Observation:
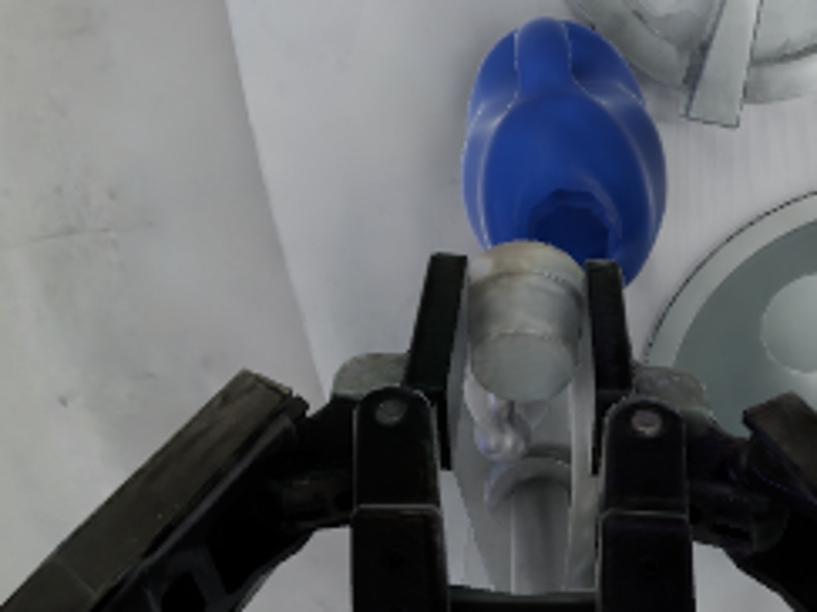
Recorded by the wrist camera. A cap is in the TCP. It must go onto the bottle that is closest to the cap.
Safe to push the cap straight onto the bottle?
No. Swing the cap's back end 2° to the right and 17° nearer to the camera, pivoting on its leading end. Move the cap 9.8 mm to the right and 4.6 mm nearer to the camera. Then guide it straight on.

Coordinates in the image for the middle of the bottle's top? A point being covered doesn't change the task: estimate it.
[571, 241]

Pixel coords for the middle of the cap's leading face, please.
[525, 287]

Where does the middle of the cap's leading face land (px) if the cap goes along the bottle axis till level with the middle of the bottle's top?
[526, 262]

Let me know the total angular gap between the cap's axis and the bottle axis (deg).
17°
